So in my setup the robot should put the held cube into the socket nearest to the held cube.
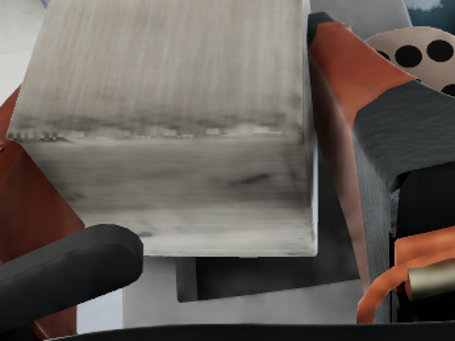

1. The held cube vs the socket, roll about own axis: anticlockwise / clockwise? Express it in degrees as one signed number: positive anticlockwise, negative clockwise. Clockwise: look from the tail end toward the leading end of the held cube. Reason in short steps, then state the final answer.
Across its leading end, its midline runs from [114, 161] to [317, 157]
Matched to the socket, that would run from [113, 173] to [316, 144]
So it's rolled about 8° clockwise
=> -8
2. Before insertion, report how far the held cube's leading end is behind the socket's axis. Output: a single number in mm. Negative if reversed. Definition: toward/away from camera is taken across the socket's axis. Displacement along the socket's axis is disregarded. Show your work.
Leading end at [212, 159], socket at [281, 181]
Gap along the axis ≈ 4.3 mm
Pushed straight in, it lands at [216, 168]
Its miss has a component of 31.5 px away from the viewer
Scale that way ≈ 3.81 px/mm
Offset = 31.5 / 3.81 = 8.3 mm
=> 8.3
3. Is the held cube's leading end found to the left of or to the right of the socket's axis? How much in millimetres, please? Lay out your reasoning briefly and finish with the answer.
Leading end at [212, 159], socket at [281, 181]
Gap along the axis ≈ 4.3 mm
Pushed straight in, it lands at [216, 168]
Its miss has a component of 58.4 px to the left
Scale that way ≈ 4.3 px/mm
Offset = 58.4 / 4.3 = 13.6 mm
=> 13.6 mm left
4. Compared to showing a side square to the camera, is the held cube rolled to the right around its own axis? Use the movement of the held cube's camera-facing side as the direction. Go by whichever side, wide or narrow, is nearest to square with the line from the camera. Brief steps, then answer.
Across its leading end, its midline runs from [114, 161] to [317, 157]
Square to the camera, that would run from [115, 193] to [310, 124]
So it's rolled about 21° to the left
=> No
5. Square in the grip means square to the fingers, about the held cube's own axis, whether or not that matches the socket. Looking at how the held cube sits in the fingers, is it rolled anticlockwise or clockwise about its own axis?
Clockwise
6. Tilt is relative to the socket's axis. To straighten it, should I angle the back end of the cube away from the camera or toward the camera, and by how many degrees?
Toward the camera, 3 degrees
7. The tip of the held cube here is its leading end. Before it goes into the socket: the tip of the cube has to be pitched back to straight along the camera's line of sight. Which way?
Away from the lens
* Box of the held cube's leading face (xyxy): [97, 72, 317, 257]
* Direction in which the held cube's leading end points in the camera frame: [0.18, 0.61, 0.77]
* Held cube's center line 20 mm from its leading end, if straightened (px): [195, 114]
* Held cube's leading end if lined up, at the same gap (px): [279, 173]
